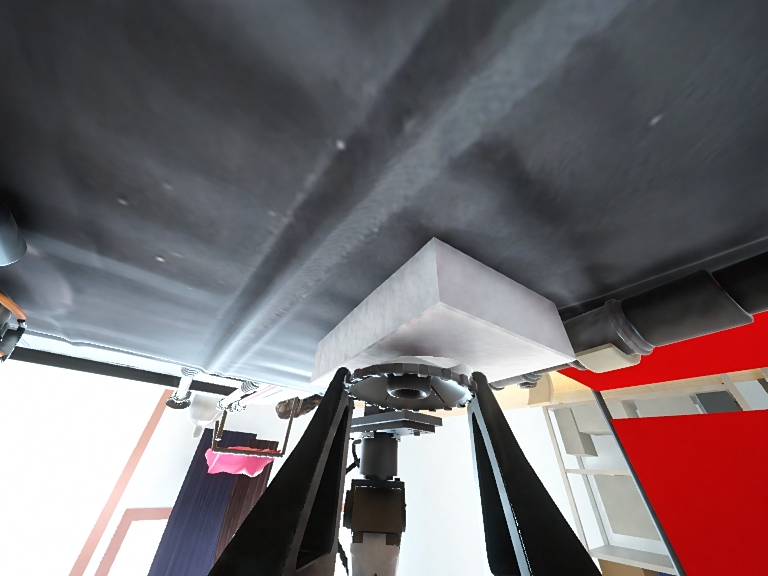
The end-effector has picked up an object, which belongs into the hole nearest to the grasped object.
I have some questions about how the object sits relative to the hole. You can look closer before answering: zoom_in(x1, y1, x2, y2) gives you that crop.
zoom_in(260, 260, 540, 540)
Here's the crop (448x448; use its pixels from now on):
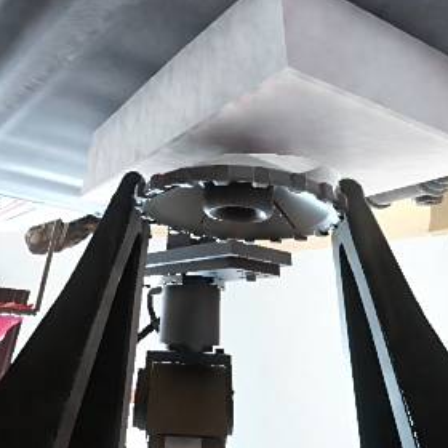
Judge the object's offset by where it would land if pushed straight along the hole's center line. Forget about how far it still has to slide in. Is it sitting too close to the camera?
Yes
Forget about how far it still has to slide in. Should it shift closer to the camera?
No
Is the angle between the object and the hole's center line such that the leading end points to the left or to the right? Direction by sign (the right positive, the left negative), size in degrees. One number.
1
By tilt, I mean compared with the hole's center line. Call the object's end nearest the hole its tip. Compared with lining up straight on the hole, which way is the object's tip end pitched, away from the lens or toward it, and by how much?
Away from the lens, 2°
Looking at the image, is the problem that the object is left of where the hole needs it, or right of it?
It's left of it.
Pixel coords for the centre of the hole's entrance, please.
(262, 181)
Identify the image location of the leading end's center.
(238, 161)
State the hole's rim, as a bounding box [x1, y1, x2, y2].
[187, 154, 340, 201]
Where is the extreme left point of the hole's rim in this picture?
(188, 180)
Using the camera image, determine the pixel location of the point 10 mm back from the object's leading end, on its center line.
(238, 198)
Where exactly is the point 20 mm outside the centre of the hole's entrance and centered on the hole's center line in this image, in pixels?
(265, 251)
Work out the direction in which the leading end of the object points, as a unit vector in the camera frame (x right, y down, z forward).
[0.07, -0.79, 0.61]
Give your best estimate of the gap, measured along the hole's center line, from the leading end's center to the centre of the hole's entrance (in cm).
0.1
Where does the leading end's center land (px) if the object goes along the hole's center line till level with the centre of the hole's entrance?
(238, 156)
